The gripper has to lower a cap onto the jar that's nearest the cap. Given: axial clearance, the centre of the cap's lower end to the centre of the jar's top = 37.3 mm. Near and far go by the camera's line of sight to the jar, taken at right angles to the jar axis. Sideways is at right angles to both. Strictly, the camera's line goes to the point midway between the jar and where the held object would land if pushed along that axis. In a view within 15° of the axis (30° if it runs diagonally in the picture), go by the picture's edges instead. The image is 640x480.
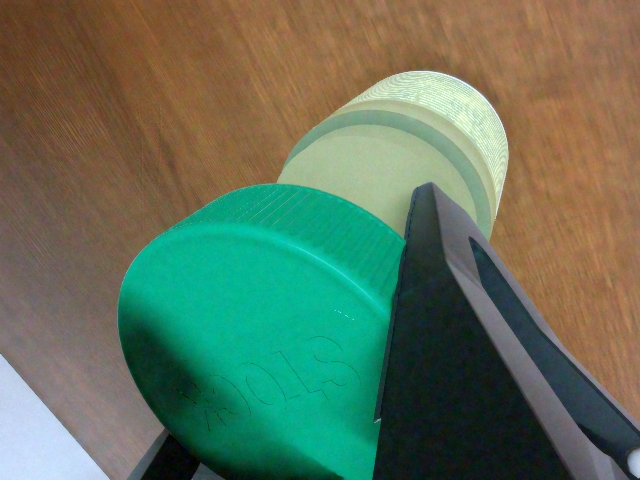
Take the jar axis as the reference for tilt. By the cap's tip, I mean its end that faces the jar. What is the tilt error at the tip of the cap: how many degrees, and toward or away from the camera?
7° away from the camera
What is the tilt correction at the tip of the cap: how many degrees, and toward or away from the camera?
7° toward the camera
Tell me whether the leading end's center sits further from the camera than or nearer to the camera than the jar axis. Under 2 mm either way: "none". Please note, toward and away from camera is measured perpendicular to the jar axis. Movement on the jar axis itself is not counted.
further
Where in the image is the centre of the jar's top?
(362, 238)
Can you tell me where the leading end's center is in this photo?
(299, 328)
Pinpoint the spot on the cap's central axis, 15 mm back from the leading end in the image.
(268, 372)
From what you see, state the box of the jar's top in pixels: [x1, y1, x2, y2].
[270, 136, 472, 321]
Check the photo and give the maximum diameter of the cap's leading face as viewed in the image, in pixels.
307 px
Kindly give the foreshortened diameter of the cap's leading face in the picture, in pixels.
229 px
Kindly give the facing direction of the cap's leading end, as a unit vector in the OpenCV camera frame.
[0.37, -0.40, 0.84]
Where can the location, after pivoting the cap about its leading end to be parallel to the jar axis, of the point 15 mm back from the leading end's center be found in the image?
(265, 377)
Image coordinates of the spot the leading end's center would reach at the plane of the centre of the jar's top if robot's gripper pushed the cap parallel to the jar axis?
(357, 244)
